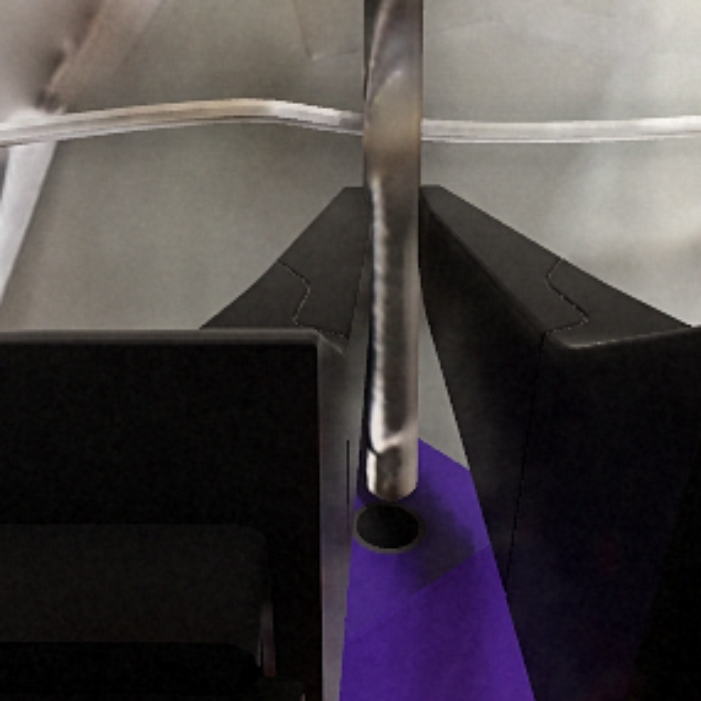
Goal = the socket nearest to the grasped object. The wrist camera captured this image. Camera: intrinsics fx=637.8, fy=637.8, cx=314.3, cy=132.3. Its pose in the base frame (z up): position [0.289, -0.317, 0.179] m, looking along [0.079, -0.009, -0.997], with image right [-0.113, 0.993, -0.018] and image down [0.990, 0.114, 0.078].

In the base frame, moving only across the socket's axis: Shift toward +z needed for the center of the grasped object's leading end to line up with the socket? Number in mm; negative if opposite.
6.2
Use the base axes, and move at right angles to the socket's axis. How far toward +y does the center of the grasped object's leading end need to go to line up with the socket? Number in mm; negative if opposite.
-0.9
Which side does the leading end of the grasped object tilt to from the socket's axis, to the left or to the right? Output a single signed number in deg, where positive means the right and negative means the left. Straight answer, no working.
-1
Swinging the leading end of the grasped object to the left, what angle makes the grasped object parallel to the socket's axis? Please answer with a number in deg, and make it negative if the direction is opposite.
-1
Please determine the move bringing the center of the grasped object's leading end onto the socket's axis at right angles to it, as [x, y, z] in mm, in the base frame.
[0.1, -0.9, 6.2]
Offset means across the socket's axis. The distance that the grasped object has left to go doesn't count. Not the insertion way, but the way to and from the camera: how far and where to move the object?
6.3 mm closer to the camera
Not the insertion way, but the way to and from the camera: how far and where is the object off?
6.3 mm too far from the camera
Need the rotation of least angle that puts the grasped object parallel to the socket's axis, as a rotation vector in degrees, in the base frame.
[0, -2, 1]
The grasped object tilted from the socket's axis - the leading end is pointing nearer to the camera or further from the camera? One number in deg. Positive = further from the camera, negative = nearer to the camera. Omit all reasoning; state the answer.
2
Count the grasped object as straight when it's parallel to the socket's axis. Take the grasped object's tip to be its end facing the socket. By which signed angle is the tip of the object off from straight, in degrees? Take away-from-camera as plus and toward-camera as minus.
+2°
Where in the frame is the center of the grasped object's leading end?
[389, 489]
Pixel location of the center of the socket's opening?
[387, 525]
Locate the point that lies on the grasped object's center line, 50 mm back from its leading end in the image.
[391, 221]
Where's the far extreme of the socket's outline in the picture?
[387, 505]
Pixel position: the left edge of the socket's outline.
[355, 524]
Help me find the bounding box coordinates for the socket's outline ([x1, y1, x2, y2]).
[356, 505, 418, 548]
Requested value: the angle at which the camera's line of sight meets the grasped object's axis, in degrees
54°
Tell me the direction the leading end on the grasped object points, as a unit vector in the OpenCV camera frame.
[0.01, 0.99, 0.11]
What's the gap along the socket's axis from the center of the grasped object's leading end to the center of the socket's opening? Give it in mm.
2.4 mm
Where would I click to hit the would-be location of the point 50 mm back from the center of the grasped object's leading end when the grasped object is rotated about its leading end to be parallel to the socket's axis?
[384, 219]
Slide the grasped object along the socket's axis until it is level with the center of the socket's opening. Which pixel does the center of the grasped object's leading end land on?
[389, 502]
